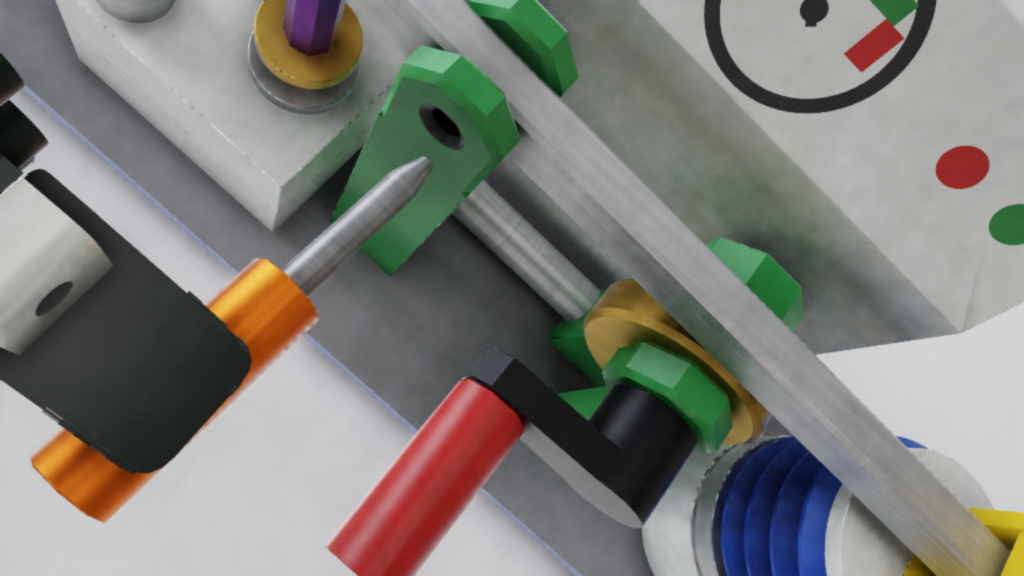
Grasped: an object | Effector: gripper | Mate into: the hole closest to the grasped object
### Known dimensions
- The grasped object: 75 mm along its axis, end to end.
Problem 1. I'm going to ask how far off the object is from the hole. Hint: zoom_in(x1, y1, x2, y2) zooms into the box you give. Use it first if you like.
zoom_in(290, 60, 550, 320)
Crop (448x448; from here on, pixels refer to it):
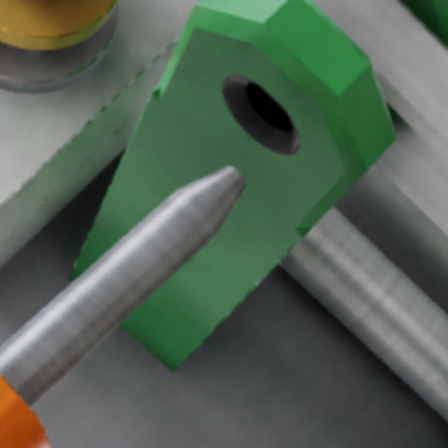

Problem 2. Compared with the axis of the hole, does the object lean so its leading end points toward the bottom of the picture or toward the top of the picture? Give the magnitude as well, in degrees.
down, 3 deg

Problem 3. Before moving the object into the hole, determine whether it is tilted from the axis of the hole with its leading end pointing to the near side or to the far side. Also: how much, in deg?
far side, 1 deg
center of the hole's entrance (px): (260, 115)
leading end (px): (236, 177)
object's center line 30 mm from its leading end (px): (21, 371)
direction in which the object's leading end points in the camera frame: [0.63, -0.67, 0.39]

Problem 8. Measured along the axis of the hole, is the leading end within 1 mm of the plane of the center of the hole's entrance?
no
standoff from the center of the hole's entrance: 0.0074 m
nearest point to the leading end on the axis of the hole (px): (215, 161)
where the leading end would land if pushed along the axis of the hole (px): (281, 131)
